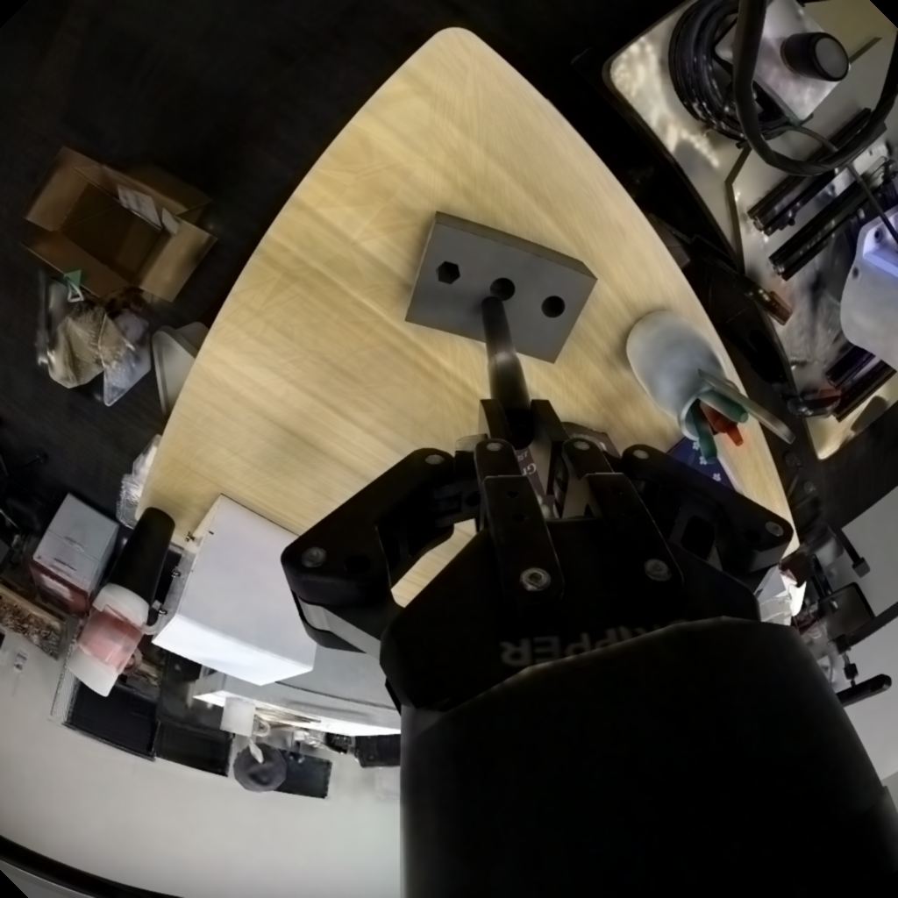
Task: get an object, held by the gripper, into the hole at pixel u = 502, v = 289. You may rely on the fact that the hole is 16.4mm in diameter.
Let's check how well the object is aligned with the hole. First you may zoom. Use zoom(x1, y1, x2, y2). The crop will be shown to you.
zoom(460, 240, 560, 340)
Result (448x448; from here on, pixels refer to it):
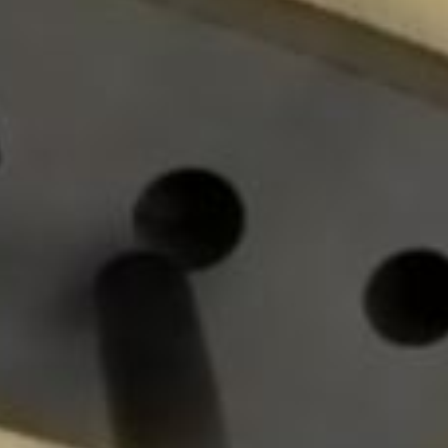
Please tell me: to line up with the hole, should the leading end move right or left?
Right
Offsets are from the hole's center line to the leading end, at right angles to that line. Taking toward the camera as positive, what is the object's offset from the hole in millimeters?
-9 mm
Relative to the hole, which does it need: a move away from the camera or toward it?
toward
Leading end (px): (141, 296)
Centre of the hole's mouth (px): (188, 220)
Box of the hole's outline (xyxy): [132, 168, 245, 272]
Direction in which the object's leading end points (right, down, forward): [0.01, -0.65, 0.76]
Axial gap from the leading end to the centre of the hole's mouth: 3 mm
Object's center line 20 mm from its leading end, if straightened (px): (155, 355)
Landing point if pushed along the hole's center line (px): (139, 289)
